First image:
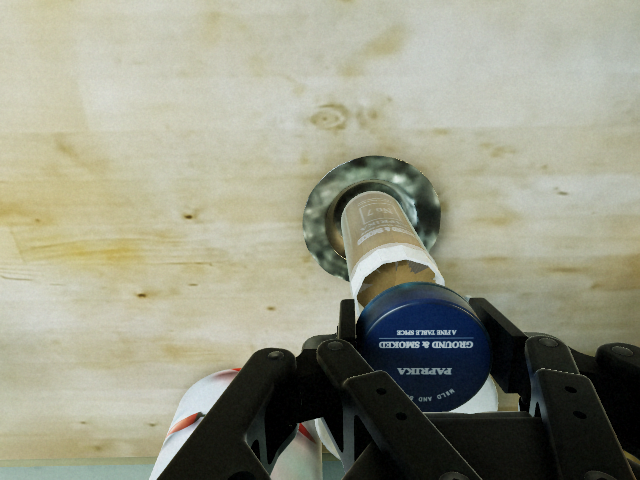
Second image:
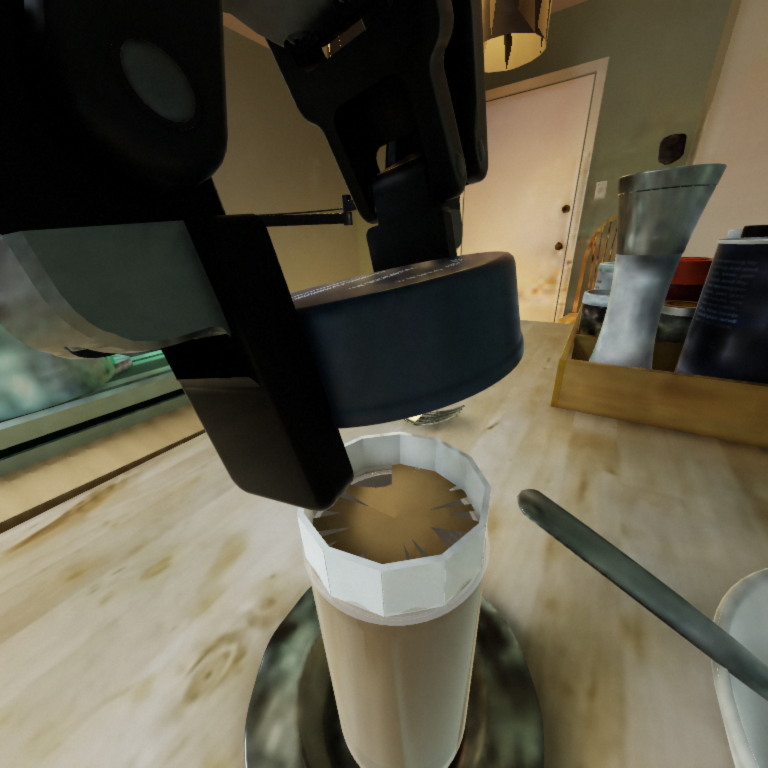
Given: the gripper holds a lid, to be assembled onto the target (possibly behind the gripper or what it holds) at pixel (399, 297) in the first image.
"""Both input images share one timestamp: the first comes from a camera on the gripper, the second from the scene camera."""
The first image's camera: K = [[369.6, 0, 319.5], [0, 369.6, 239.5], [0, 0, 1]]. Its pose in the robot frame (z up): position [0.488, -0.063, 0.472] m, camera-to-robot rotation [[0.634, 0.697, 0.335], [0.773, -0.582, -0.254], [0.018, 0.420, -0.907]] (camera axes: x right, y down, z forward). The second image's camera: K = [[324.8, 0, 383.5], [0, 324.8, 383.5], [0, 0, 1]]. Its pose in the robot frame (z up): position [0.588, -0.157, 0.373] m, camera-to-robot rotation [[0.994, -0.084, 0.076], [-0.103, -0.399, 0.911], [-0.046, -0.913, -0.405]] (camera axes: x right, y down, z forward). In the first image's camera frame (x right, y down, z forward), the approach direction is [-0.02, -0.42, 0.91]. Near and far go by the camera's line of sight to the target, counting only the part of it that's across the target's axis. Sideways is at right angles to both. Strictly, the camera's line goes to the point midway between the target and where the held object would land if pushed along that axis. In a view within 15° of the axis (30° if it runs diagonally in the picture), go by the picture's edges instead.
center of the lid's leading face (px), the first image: (416, 339)
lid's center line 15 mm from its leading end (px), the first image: (424, 360)
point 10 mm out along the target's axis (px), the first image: (404, 309)
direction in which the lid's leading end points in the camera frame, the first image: [0.05, -0.27, 0.96]
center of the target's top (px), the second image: (393, 482)
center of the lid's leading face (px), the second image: (385, 361)
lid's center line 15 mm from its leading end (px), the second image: (369, 286)
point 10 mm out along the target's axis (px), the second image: (391, 448)
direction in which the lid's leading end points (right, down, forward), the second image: [0.21, 0.91, 0.37]
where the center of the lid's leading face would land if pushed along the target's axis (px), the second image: (391, 482)
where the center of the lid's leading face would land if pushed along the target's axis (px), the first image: (399, 297)
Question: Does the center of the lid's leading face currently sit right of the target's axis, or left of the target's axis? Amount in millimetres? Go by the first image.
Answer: right, 0.2 mm
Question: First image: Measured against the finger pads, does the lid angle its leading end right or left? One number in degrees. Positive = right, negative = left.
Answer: +1
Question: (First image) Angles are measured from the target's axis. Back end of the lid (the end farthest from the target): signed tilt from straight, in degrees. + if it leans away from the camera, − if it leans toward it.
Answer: -10°
